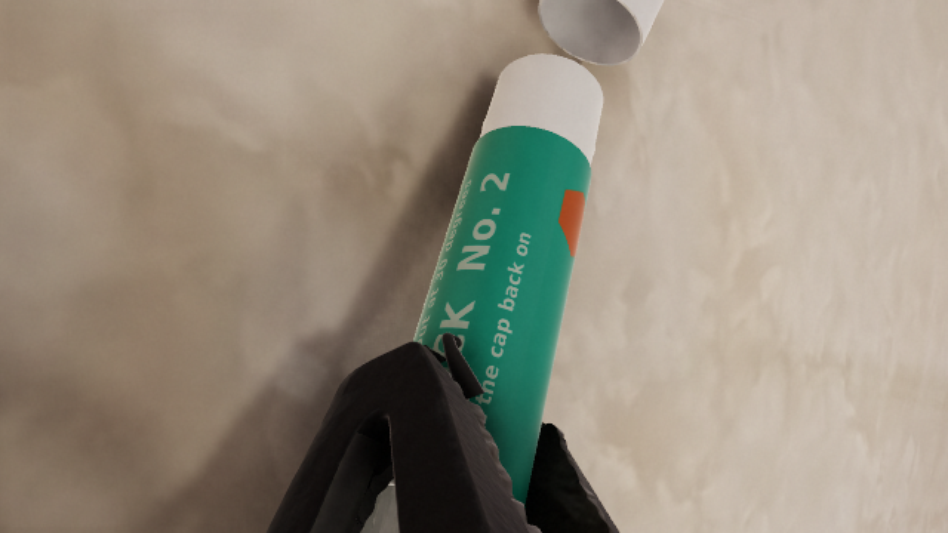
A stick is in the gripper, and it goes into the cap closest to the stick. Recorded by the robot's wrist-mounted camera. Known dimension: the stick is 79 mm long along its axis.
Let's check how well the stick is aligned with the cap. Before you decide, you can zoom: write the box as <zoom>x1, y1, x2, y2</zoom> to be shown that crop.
<zoom>300, 0, 830, 530</zoom>
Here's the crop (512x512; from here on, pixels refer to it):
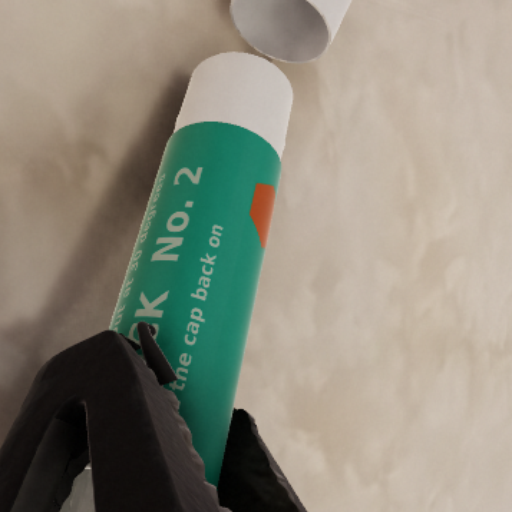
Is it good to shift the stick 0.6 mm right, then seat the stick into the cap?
No. Tilt the stick's rear end 10° left and 12° to the far side, pivoting on its leading end. Then make that move, and guide it straight in.
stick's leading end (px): (241, 90)
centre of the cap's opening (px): (279, 25)
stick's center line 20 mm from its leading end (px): (217, 181)
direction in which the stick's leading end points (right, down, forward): [0.24, -0.84, 0.49]
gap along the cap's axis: 15.7 mm
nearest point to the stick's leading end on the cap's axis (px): (244, 92)
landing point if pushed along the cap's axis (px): (276, 23)
